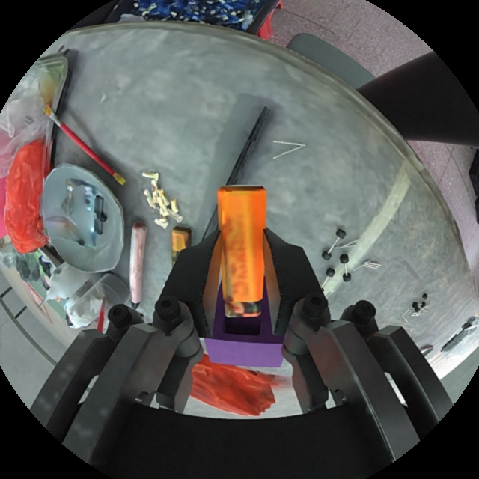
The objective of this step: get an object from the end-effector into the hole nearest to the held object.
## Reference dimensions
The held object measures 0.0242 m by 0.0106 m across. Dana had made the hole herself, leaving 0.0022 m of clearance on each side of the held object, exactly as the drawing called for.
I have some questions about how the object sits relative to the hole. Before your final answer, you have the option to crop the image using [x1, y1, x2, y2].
[150, 170, 340, 360]
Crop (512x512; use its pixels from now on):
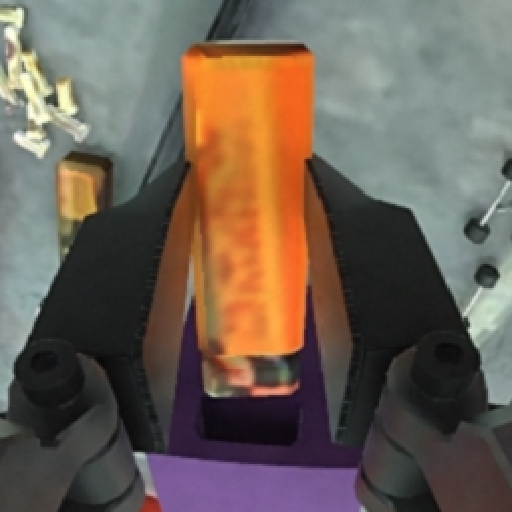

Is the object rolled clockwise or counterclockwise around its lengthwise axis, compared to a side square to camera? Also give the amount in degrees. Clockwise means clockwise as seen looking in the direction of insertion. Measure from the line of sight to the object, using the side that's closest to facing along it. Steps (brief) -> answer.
Across its leading end, its midline runs from x=206, y=387 to x=294, y=385
Square to the camera, that would run from x=206, y=386 to x=294, y=386
So it's rolled about 2° counterclockwise
=> 2° counterclockwise

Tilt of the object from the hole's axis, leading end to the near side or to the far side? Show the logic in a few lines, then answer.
If it were straight, the object would be seen about 41° from end-on
It's seen about 47° from end-on
Its back end leans 47 - 41 = 6° to the far side, so its leading end points to the near side
=> near side

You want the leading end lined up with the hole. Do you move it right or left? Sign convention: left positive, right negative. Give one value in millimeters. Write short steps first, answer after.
Leading end at x=250, y=387, hole at x=248, y=421
Gap along the axis ≈ 14.3 mm
Pushed straight in, it lands at x=250, y=420
Its miss has a component of 2.6 px right
Scale that way ≈ 3.71 px/mm
Offset = 2.6 / 3.71 = 0.7 mm
=> +0.7

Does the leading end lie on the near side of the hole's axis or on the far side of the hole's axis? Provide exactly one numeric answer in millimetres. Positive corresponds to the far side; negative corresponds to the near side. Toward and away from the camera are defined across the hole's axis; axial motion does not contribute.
+0.4

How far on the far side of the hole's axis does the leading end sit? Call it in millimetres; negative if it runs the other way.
+0.4

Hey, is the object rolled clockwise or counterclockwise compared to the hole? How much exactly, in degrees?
8° counterclockwise

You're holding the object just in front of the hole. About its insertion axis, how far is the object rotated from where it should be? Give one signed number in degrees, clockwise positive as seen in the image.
-8°
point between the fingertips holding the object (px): x=249, y=162
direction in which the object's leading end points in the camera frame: [0.01, 0.94, 0.35]
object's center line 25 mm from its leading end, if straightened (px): x=250, y=312
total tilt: 6°
